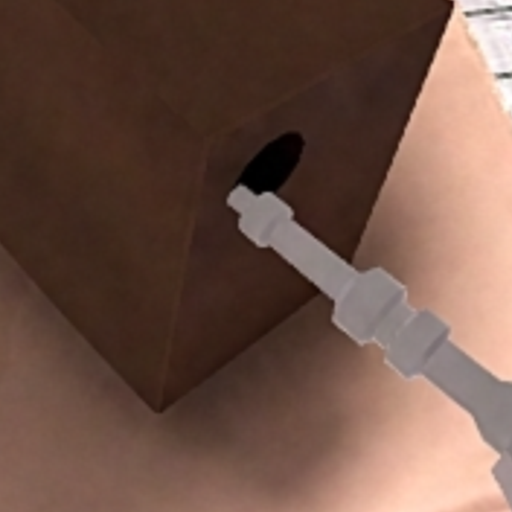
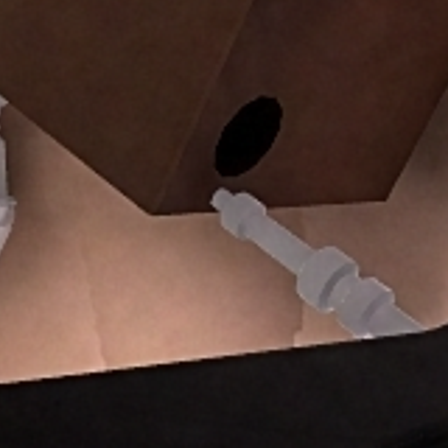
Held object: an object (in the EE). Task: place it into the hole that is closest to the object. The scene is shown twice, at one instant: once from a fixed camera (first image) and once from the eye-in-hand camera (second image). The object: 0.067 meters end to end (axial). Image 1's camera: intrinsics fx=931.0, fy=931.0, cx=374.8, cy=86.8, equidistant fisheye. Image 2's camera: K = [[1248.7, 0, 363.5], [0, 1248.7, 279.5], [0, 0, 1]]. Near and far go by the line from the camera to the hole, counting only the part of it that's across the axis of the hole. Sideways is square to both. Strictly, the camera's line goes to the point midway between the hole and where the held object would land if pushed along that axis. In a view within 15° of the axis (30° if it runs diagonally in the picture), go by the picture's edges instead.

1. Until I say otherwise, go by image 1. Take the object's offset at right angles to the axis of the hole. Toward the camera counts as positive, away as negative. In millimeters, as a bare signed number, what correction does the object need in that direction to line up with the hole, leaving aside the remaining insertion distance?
-6.1

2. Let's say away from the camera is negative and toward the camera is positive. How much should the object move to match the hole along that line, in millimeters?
-6.1 mm

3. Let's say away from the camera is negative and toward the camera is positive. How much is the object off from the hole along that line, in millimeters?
+6.1 mm

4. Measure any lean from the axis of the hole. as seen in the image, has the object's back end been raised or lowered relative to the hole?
it's been raised.

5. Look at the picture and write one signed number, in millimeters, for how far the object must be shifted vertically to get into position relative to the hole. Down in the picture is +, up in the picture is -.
-3.4 mm
